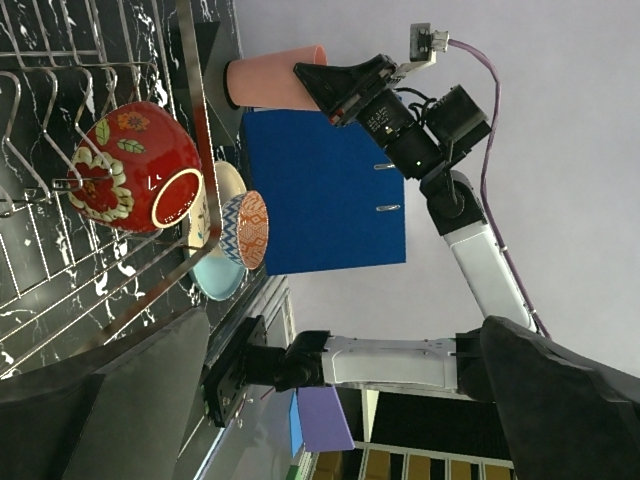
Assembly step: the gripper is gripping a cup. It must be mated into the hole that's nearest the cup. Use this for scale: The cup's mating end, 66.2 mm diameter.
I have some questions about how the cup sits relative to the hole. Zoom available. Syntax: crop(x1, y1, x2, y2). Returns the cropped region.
crop(210, 40, 310, 140)
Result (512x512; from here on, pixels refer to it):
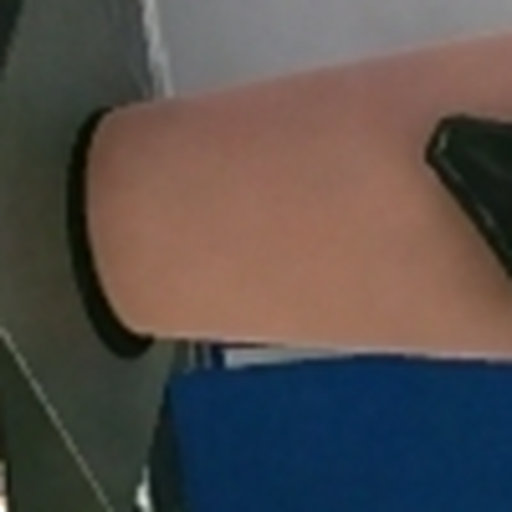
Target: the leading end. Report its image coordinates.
(128, 222)
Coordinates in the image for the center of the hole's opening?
(119, 236)
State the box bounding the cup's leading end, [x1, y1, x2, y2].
[82, 109, 171, 333]
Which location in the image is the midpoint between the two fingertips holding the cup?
(471, 112)
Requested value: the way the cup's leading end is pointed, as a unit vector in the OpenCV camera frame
[-0.97, -0.03, 0.24]
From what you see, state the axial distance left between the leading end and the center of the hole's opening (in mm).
0.7 mm
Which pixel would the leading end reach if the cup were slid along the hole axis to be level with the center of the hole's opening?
(126, 223)
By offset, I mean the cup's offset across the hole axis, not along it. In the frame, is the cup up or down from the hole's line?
It's up from the line in the frame.
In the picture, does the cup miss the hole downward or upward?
It misses upward in the picture.
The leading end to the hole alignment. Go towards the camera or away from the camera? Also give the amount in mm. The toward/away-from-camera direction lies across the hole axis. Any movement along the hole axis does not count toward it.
Can't tell exactly from this view: probably between 14.0 mm towards and 1.0 mm away. A closer look or another angle would help.
